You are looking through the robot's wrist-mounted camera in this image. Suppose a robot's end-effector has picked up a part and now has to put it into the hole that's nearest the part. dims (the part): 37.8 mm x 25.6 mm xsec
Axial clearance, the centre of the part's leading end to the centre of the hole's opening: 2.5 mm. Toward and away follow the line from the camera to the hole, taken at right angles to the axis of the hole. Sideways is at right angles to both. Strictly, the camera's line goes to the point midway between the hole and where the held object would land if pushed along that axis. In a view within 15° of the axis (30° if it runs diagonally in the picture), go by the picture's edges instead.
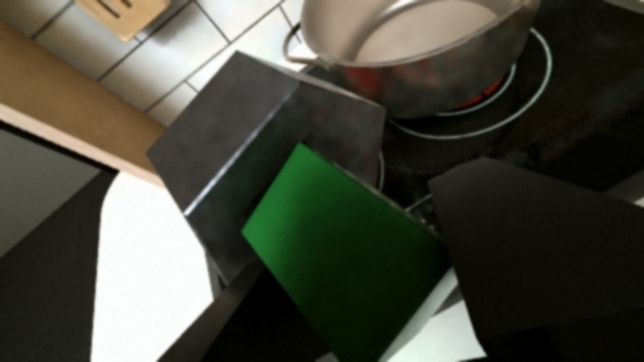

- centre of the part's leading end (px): (314, 202)
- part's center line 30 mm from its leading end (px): (398, 276)
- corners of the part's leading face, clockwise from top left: (298, 140), (365, 182), (324, 242), (239, 231)
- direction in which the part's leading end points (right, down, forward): [-0.64, -0.51, 0.58]
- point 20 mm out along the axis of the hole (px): (360, 242)
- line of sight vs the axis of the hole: 55.9°
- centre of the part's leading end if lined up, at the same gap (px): (317, 204)
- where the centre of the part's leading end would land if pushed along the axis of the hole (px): (308, 197)
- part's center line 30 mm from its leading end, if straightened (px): (399, 275)
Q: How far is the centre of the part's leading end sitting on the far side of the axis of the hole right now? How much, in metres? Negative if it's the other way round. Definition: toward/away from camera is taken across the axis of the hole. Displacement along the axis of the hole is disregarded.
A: -0.002
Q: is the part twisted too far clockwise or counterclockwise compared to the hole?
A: counterclockwise
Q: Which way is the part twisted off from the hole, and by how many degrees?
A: Counterclockwise, 10.9°
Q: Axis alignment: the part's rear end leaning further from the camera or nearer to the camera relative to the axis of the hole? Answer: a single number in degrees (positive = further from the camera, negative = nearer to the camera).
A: -0.3
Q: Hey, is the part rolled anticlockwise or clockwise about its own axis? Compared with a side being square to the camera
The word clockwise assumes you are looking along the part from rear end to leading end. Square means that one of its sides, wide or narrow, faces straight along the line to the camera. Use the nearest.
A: anticlockwise
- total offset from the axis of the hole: 0.002 m
